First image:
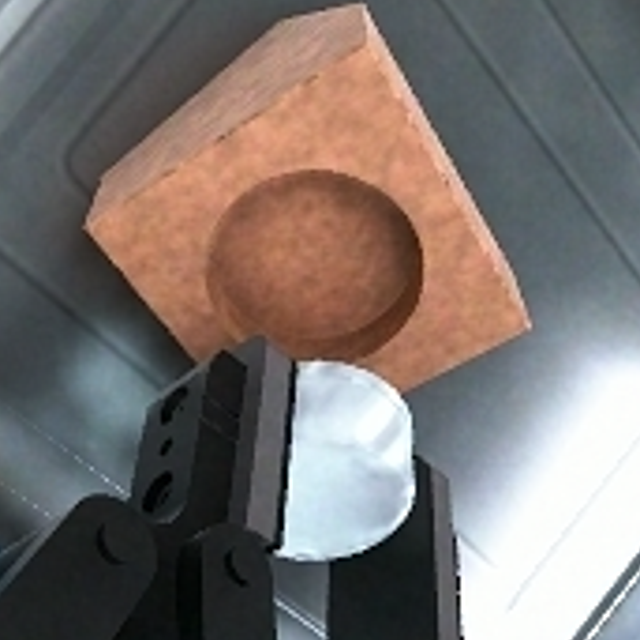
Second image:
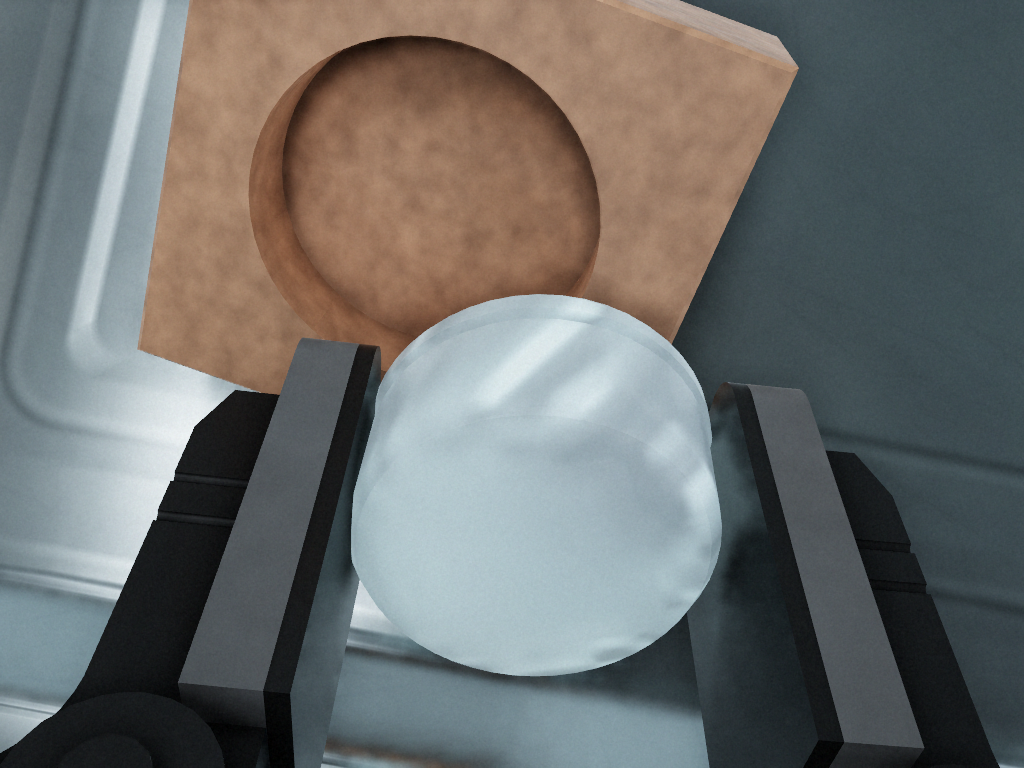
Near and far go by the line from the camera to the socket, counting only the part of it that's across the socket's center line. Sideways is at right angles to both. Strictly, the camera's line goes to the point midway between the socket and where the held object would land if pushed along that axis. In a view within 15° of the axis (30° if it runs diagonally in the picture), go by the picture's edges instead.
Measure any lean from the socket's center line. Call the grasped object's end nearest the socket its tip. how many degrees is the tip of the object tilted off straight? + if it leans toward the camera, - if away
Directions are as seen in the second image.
+4°
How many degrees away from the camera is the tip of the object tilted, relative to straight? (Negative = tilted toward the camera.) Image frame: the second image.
-4°
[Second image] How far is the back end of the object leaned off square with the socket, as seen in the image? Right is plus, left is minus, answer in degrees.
9°
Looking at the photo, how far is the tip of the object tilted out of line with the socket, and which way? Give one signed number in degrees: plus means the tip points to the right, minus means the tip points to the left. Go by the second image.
-9°
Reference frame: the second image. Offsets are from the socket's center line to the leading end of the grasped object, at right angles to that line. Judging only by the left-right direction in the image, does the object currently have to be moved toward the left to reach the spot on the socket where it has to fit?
Yes
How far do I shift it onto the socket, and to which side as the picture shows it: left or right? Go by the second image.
19 mm to the left
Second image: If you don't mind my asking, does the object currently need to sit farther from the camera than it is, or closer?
closer
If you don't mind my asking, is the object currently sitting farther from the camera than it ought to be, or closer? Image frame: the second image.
farther
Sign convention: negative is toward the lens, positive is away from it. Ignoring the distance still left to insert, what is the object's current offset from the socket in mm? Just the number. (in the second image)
10
